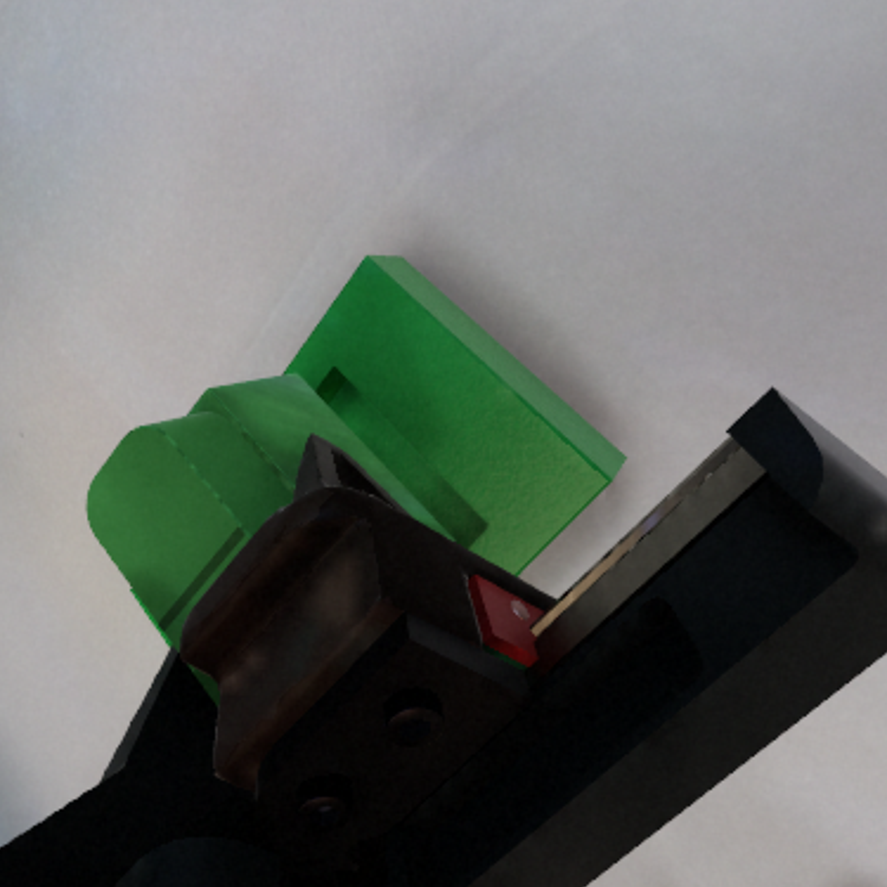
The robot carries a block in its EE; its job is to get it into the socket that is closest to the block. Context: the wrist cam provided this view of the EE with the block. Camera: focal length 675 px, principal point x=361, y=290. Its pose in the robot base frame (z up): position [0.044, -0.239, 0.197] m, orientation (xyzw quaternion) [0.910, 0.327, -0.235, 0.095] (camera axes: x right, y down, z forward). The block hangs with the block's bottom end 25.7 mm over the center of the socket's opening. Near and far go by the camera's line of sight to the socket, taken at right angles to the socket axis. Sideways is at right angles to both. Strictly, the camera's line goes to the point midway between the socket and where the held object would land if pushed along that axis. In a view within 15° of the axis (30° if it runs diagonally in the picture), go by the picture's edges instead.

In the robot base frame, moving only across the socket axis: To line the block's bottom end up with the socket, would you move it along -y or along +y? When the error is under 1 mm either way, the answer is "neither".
-y
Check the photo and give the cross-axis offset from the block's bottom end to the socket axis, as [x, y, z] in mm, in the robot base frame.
[-1.4, -3.8, 0.0]
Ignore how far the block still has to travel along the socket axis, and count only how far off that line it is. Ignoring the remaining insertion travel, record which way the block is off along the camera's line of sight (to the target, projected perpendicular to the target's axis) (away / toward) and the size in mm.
Toward, 4 mm
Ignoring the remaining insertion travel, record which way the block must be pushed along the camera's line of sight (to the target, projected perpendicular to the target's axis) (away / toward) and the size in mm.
Away, 4 mm
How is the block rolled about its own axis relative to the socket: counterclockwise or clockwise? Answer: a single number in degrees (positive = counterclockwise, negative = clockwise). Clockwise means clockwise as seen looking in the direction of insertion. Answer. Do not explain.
-1
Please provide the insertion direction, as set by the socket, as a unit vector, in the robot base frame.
[0.00, 0.00, -1.00]
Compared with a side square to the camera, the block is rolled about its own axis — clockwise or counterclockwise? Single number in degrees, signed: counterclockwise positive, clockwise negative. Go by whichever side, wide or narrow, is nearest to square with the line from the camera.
+16
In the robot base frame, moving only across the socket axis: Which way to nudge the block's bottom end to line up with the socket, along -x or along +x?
-x
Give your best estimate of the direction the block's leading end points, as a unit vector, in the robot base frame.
[-0.04, -0.09, -1.00]
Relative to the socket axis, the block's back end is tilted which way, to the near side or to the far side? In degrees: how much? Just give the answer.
near side, 6°
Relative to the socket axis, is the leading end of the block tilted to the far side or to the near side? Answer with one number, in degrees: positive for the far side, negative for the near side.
+6
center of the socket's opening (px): x=375, y=478
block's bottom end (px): x=340, y=498
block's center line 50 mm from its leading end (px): x=223, y=566
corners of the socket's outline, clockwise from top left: x=333, y=365, x=489, y=525, x=420, y=599, x=279, y=438
